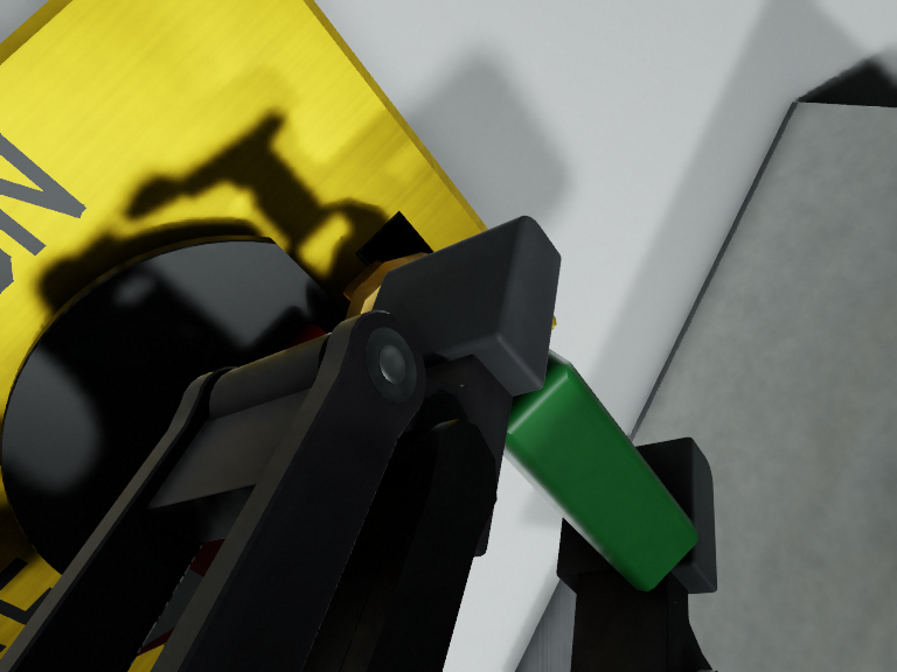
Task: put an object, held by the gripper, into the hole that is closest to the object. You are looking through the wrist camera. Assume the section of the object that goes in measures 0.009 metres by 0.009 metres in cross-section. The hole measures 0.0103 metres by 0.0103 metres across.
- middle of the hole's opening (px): (396, 253)
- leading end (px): (369, 288)
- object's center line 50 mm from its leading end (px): (494, 392)
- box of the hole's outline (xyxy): [358, 214, 431, 290]
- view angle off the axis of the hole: 26°
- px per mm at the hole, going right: 4.9
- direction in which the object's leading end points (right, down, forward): [-0.42, -0.33, 0.84]
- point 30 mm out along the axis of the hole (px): (466, 296)
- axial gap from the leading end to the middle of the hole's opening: 1 mm
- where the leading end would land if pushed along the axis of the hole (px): (368, 286)
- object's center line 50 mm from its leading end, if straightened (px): (497, 389)
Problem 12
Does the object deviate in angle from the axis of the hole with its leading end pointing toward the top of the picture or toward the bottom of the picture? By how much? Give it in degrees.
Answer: up, 1°
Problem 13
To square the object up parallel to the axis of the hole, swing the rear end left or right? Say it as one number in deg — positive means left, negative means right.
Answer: -1
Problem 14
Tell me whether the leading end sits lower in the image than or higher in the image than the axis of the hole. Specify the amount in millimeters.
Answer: lower, 6 mm
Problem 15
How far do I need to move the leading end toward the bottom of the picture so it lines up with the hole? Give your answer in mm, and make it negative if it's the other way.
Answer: -6
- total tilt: 1°
